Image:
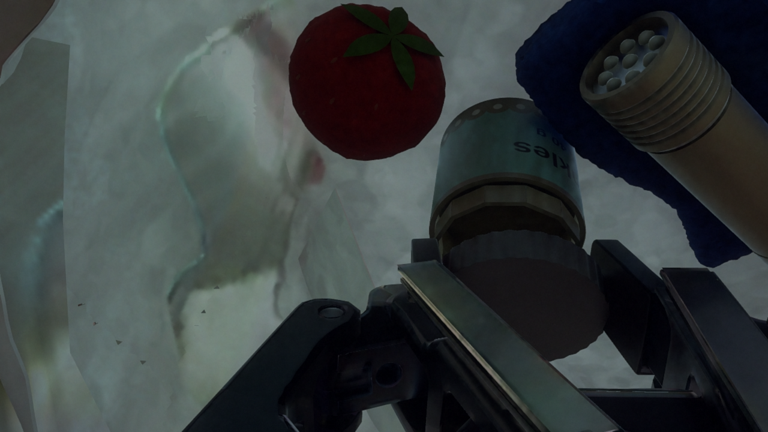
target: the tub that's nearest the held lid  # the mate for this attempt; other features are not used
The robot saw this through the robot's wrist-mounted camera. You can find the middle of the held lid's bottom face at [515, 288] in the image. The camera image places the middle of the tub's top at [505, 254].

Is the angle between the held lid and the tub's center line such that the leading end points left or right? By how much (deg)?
0.2° left

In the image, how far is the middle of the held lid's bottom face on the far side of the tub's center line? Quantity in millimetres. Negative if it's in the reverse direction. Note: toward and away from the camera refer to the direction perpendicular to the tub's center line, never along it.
5.3

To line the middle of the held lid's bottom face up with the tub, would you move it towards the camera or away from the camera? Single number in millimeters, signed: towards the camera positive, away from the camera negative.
5.3

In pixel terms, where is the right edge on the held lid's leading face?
[604, 290]

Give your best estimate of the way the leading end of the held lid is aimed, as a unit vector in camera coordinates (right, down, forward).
[0.15, -0.69, 0.71]

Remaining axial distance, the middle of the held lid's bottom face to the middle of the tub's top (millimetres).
8.4 mm

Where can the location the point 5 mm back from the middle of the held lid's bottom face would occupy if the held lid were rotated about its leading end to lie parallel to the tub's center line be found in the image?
[516, 302]

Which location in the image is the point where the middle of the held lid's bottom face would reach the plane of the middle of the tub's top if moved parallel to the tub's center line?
[515, 266]

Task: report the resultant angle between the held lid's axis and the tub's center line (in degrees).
0.2
